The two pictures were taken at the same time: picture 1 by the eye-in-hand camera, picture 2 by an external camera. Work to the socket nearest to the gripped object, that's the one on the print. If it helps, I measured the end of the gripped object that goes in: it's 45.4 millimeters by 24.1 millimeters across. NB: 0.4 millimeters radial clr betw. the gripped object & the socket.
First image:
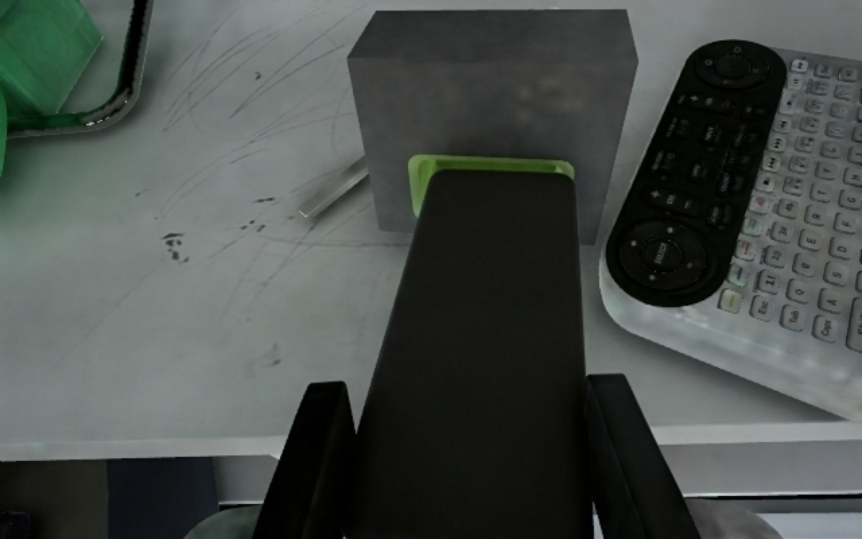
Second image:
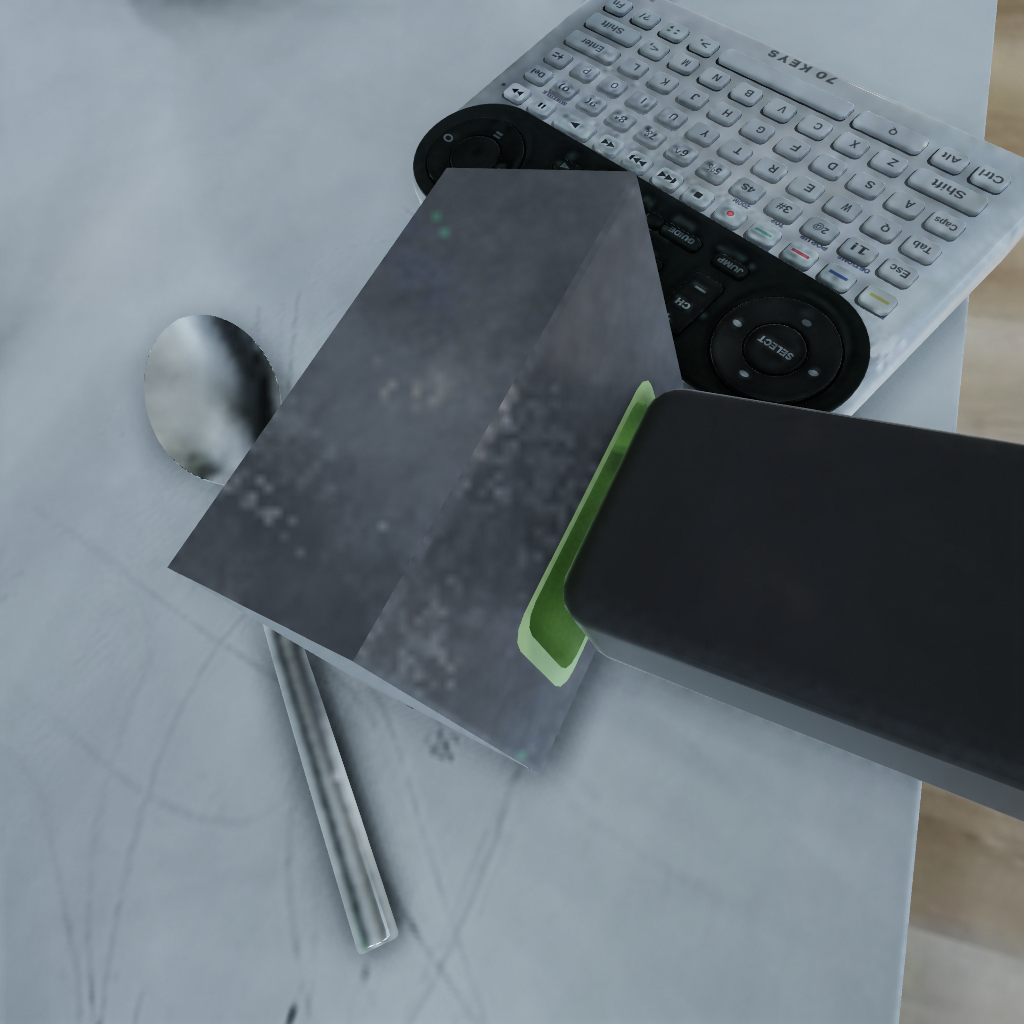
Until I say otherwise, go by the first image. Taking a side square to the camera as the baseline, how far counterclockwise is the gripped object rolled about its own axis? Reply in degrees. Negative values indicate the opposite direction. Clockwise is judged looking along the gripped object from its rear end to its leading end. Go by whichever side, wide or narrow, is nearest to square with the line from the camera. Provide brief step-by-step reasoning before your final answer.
Across its leading end, its midline runs from [439, 193] to [565, 199]
Square to the camera, that would run from [439, 190] to [565, 202]
So it's rolled about 3° counterclockwise
=> 3

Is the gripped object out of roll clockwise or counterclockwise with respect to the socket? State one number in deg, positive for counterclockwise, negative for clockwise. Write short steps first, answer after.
Across its leading end, its midline runs from [439, 193] to [565, 199]
Matched to the socket, that would run from [439, 192] to [565, 199]
So it's rolled about 0°
=> 0

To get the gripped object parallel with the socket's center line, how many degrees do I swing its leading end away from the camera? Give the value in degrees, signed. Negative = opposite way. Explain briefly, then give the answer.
Leading end at [501, 196]
50 mm back along its center line: [487, 314]
If it were straight, that would be at [487, 317]
The difference has a component of 2.4 px towards the camera
At about 2.35 px/mm, that's 2.4 / 2.35 = 1.0 mm
Its rear end leans asin(1.0 / 50) = 1° that way, so its leading end points away from the camera
=> -1

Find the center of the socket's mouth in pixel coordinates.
[488, 193]

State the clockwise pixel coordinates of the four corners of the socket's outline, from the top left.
[416, 158], [565, 165], [555, 225], [422, 217]

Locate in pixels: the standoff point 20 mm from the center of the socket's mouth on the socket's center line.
[482, 234]

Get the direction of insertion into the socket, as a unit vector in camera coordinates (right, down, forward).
[0.17, -0.73, 0.66]

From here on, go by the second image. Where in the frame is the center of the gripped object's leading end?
[618, 516]

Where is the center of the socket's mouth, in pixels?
[603, 535]

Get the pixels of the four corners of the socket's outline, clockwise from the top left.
[641, 389], [664, 466], [567, 674], [523, 626]

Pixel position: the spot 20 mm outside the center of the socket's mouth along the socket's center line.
[713, 569]

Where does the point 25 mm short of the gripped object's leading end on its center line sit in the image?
[759, 554]

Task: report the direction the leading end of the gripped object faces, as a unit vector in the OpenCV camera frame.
[-0.82, -0.25, 0.51]

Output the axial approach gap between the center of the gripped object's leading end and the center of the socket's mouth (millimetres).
1.0

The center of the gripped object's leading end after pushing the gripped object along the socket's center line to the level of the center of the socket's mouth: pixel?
[613, 514]

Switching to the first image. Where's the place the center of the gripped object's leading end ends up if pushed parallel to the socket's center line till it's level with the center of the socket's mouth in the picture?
[501, 194]

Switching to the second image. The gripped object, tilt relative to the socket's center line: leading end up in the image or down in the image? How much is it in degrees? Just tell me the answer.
1° down

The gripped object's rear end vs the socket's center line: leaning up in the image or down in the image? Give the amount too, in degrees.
1° up

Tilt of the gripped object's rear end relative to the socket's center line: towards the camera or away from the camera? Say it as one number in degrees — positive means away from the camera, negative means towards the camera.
-1

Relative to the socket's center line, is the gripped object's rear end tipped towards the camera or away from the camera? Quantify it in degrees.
1° towards
